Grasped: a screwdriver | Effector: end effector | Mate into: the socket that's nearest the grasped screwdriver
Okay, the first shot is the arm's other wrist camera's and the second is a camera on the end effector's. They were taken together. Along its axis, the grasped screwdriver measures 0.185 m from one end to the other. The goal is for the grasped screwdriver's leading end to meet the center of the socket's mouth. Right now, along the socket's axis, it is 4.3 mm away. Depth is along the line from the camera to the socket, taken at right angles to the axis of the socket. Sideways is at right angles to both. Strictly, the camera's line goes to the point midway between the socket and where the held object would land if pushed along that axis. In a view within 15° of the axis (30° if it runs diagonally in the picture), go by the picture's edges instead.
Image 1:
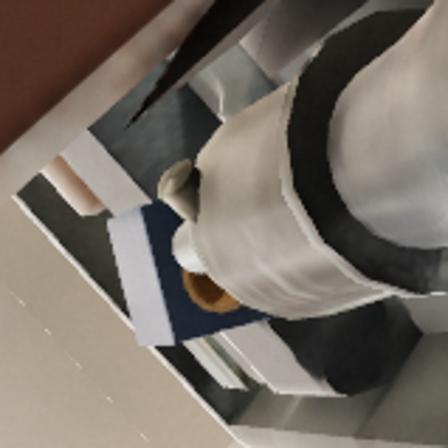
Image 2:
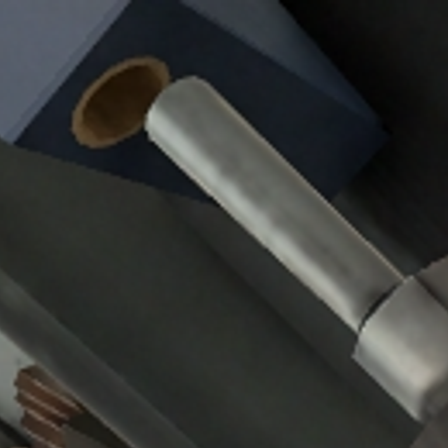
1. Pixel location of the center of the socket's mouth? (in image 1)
[219, 272]

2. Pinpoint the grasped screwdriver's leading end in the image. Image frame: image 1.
[198, 246]

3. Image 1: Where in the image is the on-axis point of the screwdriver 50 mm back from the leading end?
[317, 201]

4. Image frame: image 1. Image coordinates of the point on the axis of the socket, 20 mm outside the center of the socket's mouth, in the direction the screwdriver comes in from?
[260, 264]

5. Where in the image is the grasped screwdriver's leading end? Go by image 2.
[172, 104]

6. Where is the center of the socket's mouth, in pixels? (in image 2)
[122, 103]

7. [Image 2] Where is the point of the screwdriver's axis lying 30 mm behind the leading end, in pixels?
[430, 367]

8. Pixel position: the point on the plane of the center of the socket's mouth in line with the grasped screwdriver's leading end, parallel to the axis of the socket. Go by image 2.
[131, 61]

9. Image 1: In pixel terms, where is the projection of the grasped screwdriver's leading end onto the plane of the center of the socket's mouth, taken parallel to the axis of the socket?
[190, 248]

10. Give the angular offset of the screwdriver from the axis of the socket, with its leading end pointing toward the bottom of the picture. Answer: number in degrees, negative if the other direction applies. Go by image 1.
1.1

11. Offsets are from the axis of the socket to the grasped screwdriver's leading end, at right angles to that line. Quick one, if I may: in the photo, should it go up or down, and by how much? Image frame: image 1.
Down, 4 mm

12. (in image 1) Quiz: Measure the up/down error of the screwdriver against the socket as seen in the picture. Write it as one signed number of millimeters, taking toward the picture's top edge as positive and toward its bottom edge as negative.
+4 mm

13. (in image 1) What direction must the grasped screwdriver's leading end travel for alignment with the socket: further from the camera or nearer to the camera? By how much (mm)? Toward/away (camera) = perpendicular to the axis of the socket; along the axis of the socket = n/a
Further, 3 mm

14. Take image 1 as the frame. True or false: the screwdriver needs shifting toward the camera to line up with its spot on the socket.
False
